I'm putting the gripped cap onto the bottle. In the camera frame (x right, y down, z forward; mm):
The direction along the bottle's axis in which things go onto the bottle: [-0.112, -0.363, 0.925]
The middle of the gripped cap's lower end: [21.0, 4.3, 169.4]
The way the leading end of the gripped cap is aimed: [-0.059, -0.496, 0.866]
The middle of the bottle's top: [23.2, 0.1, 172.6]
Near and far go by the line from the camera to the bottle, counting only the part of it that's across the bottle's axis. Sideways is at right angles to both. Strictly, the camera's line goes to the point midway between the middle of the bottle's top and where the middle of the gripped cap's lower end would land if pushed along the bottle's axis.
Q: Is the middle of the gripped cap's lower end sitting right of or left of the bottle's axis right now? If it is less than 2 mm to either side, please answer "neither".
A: Left

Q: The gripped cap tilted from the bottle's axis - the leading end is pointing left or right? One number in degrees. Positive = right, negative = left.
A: +7

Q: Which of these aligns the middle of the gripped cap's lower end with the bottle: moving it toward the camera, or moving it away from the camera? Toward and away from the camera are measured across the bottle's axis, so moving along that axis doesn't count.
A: Toward

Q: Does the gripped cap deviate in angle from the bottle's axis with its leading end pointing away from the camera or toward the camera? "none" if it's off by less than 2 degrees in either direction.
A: Toward
